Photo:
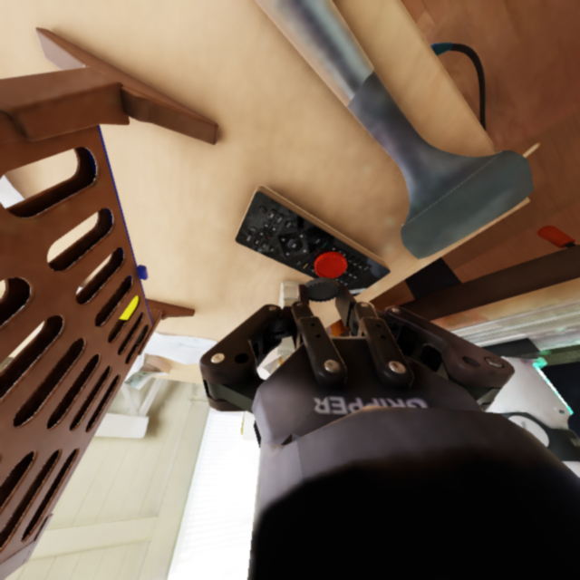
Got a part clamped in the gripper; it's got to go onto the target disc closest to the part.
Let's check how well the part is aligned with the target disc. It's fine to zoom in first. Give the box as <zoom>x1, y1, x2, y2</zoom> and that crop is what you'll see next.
<zoom>260, 210, 360, 310</zoom>
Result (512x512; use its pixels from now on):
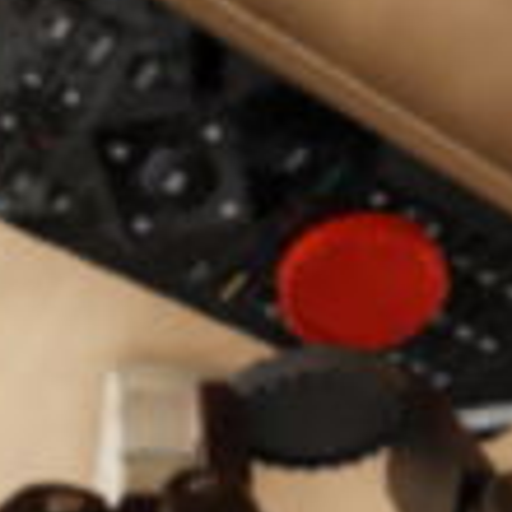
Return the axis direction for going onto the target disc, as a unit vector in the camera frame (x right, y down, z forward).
[0.02, -0.76, 0.64]
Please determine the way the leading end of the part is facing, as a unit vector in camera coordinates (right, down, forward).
[0.01, -0.84, 0.55]
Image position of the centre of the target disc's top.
(362, 296)
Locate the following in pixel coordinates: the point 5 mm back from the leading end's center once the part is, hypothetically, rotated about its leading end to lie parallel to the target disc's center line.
(316, 418)
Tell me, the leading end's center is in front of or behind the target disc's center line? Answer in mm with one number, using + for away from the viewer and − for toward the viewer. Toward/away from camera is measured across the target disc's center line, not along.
-5.1
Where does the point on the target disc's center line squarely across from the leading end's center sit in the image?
(382, 405)
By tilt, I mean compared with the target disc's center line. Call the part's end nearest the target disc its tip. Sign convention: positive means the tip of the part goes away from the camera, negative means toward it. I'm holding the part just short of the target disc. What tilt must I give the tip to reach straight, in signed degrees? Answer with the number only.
7
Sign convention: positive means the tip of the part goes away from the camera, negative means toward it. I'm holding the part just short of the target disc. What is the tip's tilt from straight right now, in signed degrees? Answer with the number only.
-7
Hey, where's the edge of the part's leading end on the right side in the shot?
(408, 384)
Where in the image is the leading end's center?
(313, 397)
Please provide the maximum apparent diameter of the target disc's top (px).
170
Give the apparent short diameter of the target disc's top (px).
119
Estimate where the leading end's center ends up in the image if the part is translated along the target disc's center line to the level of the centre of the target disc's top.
(300, 288)
